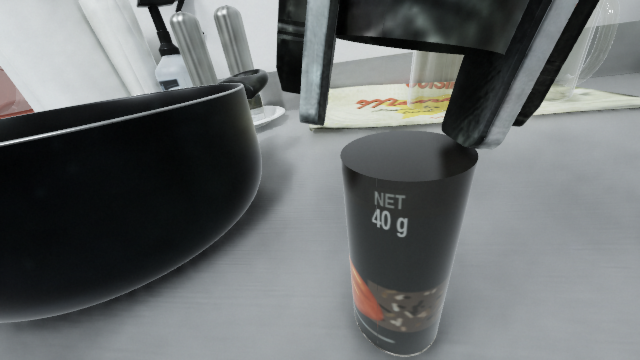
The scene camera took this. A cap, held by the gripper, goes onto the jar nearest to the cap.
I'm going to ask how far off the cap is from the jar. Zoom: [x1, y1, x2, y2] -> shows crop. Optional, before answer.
[330, 0, 620, 290]
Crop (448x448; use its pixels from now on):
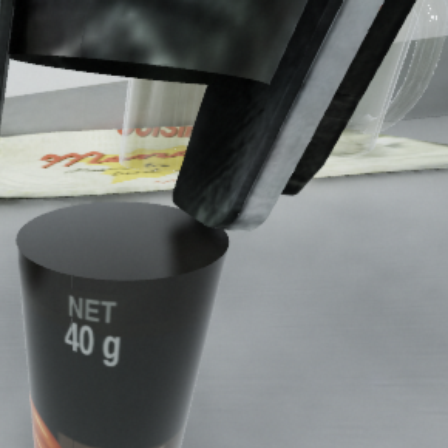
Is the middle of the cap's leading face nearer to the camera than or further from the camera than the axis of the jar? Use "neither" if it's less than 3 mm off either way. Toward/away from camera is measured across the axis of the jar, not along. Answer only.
neither
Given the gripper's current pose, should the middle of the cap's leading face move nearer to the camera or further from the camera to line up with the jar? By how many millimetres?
Further, 0.5 mm
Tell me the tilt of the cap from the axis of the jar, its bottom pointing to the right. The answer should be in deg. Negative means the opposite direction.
-13.1
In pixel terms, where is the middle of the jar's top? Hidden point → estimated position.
(112, 231)
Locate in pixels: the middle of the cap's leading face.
(124, 71)
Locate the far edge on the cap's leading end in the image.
(122, 76)
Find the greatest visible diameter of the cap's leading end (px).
265 px
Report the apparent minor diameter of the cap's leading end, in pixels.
16 px
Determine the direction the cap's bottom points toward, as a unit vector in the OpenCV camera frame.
[-0.11, 0.86, 0.50]
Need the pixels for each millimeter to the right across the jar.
5.1
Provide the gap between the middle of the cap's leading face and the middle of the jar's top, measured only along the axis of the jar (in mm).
28.8 mm
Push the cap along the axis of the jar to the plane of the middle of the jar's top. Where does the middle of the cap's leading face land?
(114, 232)
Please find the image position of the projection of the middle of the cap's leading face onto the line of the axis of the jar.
(121, 71)
